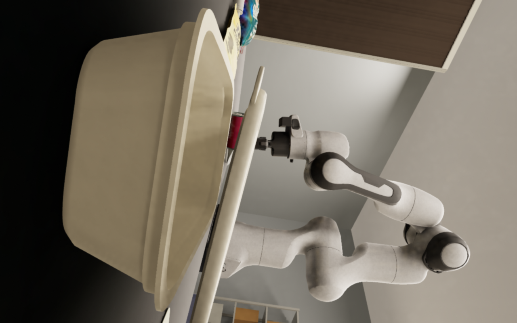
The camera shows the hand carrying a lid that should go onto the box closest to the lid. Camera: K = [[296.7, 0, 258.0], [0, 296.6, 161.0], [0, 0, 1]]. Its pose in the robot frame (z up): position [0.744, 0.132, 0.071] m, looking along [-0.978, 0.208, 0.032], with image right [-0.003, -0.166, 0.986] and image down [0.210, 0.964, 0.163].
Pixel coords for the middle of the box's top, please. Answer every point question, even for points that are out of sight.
x=213, y=154
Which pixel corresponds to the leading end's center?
x=231, y=192
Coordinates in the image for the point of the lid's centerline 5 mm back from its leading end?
x=239, y=194
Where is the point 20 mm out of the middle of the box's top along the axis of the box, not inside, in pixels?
x=244, y=159
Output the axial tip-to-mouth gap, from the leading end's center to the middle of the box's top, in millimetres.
15.5
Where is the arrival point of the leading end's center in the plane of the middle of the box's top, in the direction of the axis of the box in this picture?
x=208, y=189
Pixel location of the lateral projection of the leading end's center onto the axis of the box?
x=237, y=158
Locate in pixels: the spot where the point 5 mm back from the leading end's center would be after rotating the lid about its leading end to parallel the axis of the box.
x=239, y=194
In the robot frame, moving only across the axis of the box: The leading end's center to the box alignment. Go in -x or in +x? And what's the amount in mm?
Hard to tell from this view: probably between 9.0 mm -x and 3.0 mm +x. I'd look again from closer, or from another side.
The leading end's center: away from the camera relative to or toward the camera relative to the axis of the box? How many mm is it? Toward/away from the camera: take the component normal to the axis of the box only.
Hard to tell from this view: somewhere between 1.0 mm away and 21.0 mm away. A closer look or another angle would help.
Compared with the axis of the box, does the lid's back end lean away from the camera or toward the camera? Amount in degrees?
0 deg
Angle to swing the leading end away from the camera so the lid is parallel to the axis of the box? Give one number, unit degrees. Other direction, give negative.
0
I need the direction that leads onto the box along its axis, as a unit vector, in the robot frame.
[0.00, 0.00, -1.00]
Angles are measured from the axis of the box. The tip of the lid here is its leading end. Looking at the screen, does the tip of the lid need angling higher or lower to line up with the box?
Lower
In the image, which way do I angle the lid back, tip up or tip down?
Tip down
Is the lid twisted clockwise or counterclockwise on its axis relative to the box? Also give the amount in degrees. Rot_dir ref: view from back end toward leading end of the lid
2 deg counterclockwise
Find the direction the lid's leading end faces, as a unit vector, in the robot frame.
[-0.03, -0.09, -1.00]
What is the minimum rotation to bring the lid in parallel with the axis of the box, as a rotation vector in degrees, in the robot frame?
[5, -2, 0]
